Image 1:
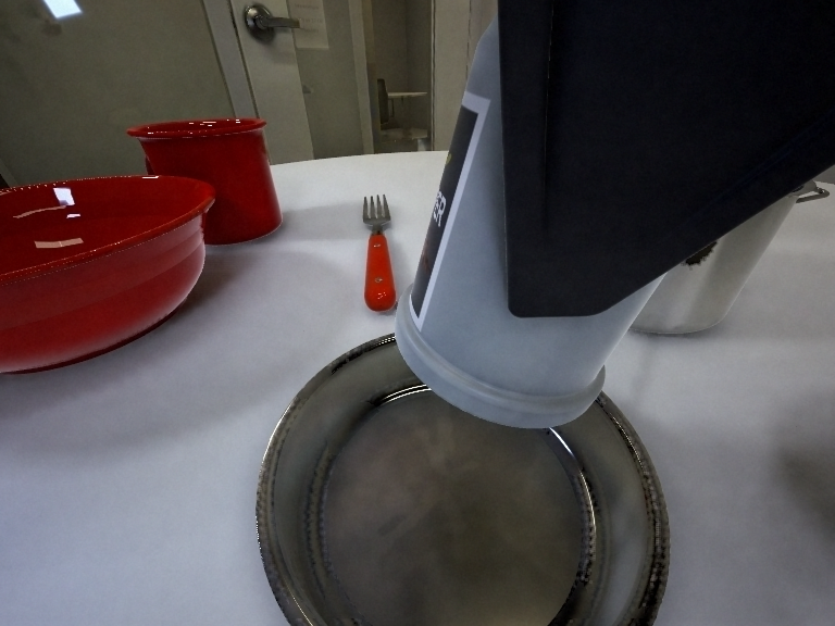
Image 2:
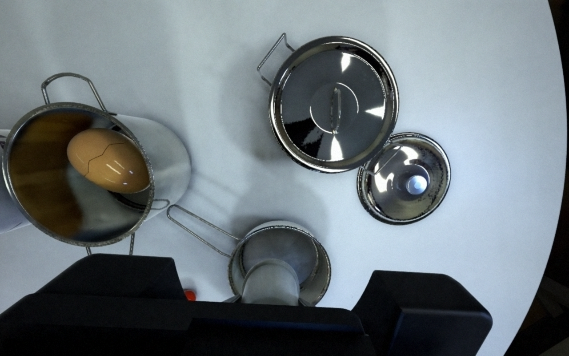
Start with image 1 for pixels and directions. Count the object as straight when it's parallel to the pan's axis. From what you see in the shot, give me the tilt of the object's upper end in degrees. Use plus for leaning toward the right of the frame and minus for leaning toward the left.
13°

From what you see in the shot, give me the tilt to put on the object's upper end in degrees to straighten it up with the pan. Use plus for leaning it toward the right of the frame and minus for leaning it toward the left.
-13°

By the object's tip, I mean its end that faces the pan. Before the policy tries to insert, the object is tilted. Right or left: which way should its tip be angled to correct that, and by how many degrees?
Right, 13 degrees

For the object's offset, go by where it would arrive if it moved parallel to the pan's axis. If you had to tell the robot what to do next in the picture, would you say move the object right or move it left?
I'd say move it left.

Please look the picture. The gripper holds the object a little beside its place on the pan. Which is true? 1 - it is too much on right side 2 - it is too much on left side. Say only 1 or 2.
1

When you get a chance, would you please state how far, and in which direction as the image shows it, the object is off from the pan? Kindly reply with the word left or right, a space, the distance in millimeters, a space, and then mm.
right 7 mm

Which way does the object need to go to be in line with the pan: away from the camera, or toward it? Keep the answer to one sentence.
It needs to go toward the camera.
